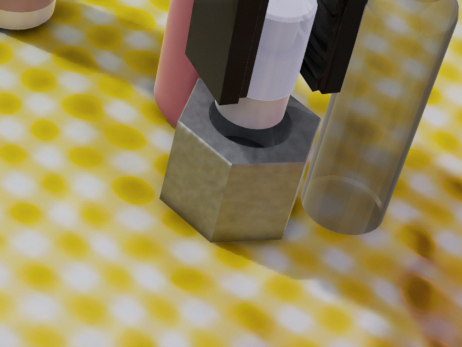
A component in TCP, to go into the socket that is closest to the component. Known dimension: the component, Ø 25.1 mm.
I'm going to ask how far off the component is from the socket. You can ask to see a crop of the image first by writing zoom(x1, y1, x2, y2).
zoom(140, 0, 380, 240)
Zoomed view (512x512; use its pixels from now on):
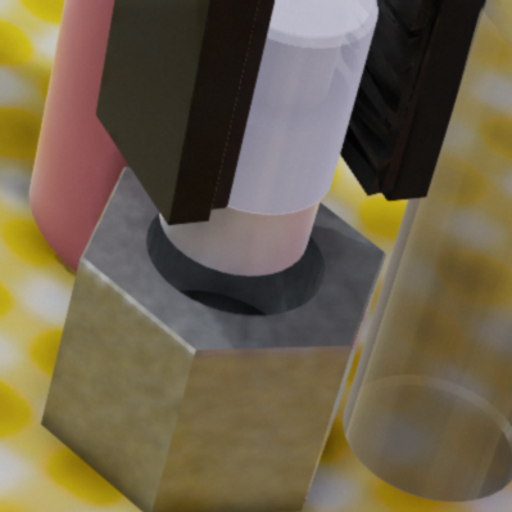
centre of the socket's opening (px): (235, 254)
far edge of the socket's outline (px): (250, 200)
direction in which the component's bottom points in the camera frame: [-0.20, 0.73, 0.66]
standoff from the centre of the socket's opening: 3.0 mm
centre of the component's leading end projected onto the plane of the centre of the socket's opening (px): (229, 240)
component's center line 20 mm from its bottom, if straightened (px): (261, 123)

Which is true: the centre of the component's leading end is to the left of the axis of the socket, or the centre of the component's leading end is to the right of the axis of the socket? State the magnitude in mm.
1.5 mm left

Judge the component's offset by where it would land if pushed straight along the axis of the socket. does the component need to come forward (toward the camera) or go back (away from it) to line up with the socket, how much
forward, 2.9 mm

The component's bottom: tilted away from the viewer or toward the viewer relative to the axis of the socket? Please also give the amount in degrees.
0.5° away

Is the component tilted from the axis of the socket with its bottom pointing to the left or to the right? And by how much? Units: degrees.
0.0°
